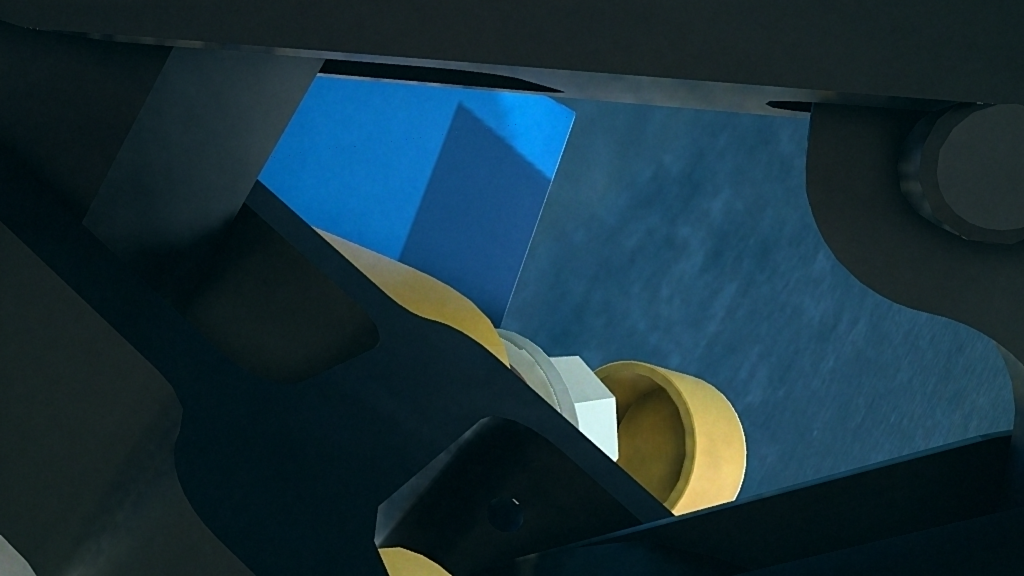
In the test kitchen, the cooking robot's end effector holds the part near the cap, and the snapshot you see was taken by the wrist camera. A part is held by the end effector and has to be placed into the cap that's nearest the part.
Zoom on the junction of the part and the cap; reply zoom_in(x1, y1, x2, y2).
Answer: zoom_in(440, 266, 750, 576)
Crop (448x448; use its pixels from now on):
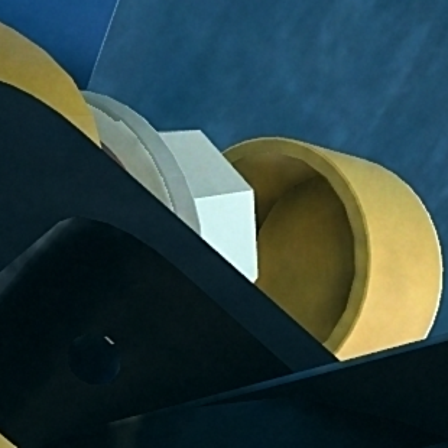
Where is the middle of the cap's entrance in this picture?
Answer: (260, 260)
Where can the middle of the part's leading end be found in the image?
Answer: (171, 231)
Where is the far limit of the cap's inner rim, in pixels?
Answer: (175, 245)
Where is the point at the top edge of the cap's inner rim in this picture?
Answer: (276, 152)
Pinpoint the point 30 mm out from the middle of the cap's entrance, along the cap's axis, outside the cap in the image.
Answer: (95, 233)
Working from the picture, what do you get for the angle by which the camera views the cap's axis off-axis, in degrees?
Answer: 35 deg
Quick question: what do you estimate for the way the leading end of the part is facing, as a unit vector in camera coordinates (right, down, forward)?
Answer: [0.63, 0.01, 0.77]
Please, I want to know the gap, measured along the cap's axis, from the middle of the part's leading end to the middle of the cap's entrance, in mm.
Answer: 13 mm
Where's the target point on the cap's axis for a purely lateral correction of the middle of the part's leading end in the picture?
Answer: (194, 249)
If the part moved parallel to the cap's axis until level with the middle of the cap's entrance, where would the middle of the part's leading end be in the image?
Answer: (238, 242)
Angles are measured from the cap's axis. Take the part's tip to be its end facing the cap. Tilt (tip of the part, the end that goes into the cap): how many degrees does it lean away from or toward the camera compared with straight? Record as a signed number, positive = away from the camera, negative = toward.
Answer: 3°
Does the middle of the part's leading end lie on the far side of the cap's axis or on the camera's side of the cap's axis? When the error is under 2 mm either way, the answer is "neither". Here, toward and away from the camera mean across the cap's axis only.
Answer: Far side
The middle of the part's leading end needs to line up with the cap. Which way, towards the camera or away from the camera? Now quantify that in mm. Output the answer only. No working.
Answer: Towards, 4 mm
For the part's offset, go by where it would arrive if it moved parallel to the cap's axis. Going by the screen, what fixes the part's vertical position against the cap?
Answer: Bring it lower
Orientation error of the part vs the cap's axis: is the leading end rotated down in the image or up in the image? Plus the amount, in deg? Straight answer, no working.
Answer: Up, 12 deg
